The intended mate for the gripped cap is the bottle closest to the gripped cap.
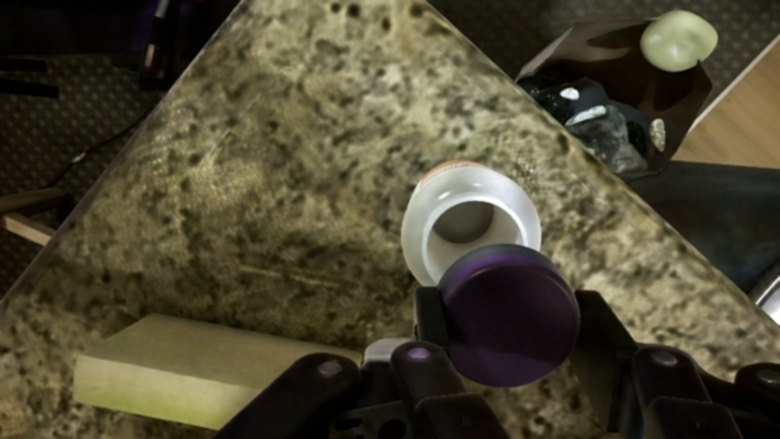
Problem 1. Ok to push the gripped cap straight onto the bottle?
Not yet. Tilt the gripped cap's back end 4 degrees to the left and 12 degrees toward the top of the picture, pivoting on its leading end. Shift the gripped cap 6 mm to the left and 13 mm toward the top of the picture. Then slide it straight on.
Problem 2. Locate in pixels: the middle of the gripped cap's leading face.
(500,305)
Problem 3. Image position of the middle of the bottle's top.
(474,248)
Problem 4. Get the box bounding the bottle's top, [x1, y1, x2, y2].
[422, 196, 528, 300]
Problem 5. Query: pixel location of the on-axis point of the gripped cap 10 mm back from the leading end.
(506,322)
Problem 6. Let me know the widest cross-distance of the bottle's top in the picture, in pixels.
107 px
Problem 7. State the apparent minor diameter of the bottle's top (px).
104 px
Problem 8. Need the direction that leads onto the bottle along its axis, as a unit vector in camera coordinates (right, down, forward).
[0.07, -0.13, 0.99]
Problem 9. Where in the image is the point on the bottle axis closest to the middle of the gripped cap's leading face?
(479,260)
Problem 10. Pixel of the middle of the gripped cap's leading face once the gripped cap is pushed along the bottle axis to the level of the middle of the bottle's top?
(493,289)
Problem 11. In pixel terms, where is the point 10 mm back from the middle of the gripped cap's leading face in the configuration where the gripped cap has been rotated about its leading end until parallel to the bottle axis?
(504,315)
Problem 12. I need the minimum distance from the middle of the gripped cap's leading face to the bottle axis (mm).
15 mm
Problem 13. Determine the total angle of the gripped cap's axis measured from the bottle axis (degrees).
13 degrees
